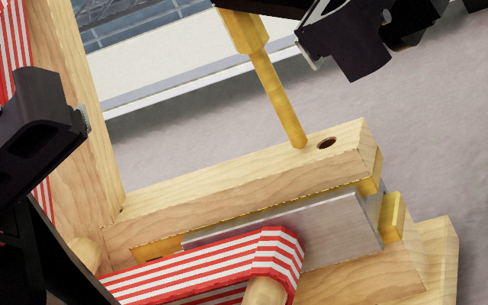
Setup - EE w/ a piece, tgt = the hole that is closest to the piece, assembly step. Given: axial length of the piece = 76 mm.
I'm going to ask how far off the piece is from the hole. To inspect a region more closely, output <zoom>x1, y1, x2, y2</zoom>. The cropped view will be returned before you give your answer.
<zoom>240, 70, 370, 200</zoom>
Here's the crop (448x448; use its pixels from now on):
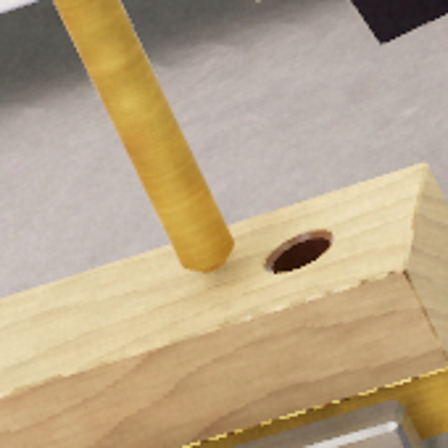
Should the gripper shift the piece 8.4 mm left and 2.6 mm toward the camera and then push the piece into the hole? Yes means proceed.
No. That move goes the wrong way. Tilt the piece's back end 3 deg away from the camera, pivoting on its lower end. Shift the piece 8.4 mm right and 2.6 mm toward the camera. Then guide it straight in.
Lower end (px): (212, 263)
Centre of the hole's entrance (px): (298, 250)
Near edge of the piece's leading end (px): (218, 276)
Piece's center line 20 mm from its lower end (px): (136, 103)
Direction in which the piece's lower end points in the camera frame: [0.41, 0.80, 0.45]
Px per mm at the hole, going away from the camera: 4.2
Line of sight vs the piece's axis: 62 deg
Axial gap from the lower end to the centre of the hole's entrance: 1.7 mm
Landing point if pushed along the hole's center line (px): (219, 277)
